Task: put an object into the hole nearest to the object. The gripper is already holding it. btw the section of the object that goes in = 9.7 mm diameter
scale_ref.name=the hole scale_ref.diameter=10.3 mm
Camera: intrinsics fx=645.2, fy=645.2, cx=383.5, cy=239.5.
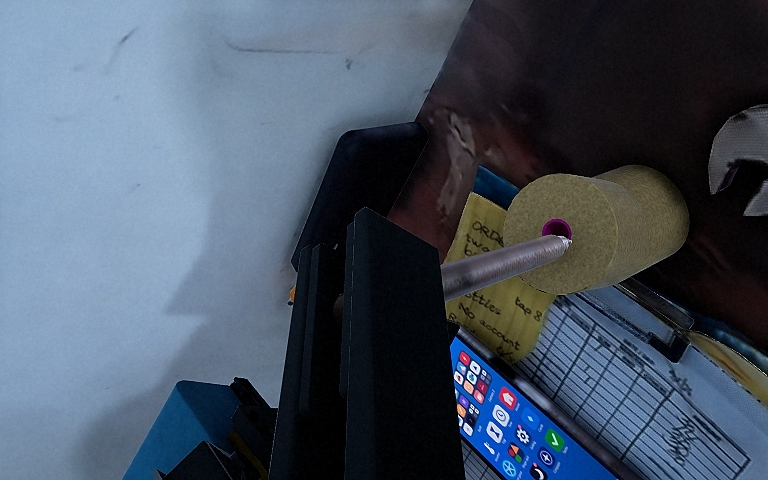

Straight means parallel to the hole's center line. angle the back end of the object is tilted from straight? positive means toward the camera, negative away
+3°
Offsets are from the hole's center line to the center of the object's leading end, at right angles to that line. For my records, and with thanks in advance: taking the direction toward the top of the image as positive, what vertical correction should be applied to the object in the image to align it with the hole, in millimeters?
+3.0 mm
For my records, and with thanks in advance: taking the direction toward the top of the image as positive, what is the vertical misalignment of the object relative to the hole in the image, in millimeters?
-3.0 mm
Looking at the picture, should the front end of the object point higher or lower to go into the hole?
lower
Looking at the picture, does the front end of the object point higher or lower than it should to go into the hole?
higher
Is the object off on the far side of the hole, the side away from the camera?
No
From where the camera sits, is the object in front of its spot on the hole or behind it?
in front
